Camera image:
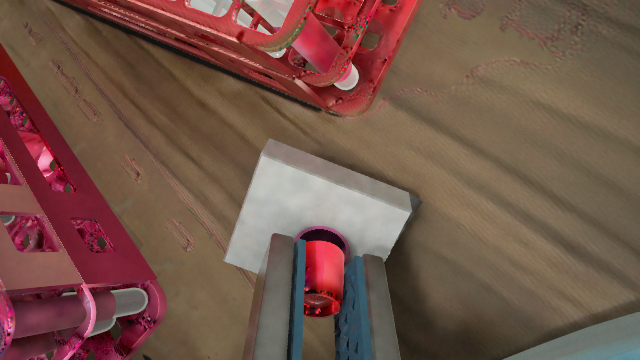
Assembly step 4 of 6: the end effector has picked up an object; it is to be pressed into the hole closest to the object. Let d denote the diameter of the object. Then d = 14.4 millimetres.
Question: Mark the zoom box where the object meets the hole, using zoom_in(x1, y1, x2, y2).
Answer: zoom_in(230, 180, 410, 360)
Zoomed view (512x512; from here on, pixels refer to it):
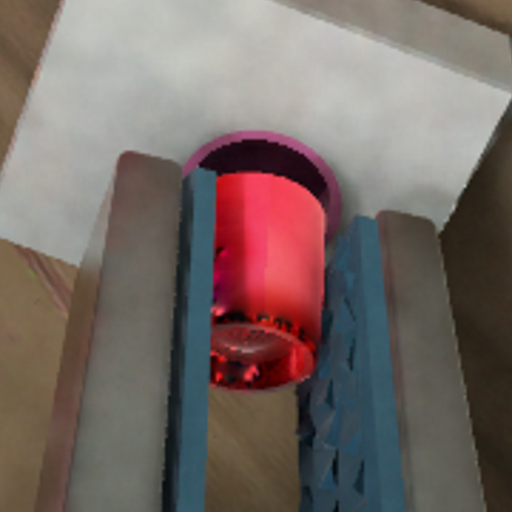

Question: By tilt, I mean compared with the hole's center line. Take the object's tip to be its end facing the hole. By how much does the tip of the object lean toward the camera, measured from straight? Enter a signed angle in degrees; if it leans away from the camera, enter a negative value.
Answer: 21°

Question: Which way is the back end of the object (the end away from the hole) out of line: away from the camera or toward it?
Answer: Away from the camera

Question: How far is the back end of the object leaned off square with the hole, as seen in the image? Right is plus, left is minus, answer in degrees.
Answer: 5°

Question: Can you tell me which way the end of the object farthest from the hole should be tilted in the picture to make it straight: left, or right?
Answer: Left

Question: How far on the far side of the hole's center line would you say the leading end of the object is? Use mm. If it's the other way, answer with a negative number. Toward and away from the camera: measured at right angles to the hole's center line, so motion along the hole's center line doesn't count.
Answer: -7
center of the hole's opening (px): (258,203)
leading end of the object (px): (253,214)
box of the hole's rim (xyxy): [186, 140, 330, 263]
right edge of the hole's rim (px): (330,215)
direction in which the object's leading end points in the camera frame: [0.05, -0.71, 0.70]
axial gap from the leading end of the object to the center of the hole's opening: 13 mm
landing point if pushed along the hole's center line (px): (264,146)
